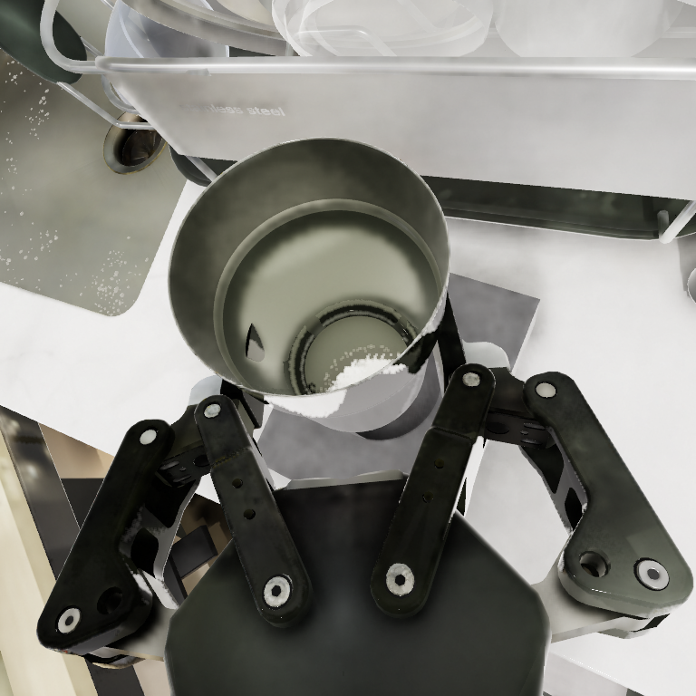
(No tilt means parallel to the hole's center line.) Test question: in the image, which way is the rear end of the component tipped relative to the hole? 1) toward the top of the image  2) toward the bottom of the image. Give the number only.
1

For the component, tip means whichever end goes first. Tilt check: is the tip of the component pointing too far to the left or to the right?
left

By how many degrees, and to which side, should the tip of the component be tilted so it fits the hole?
8° to the right

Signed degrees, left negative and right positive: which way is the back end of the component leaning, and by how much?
+8°

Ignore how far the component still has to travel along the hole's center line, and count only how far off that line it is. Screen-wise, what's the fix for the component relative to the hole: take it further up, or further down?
Take it further up on the screen.

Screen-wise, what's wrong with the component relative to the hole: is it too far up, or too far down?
It's too far down on the screen.

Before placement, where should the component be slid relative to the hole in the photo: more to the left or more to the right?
It should be slid more to the right.
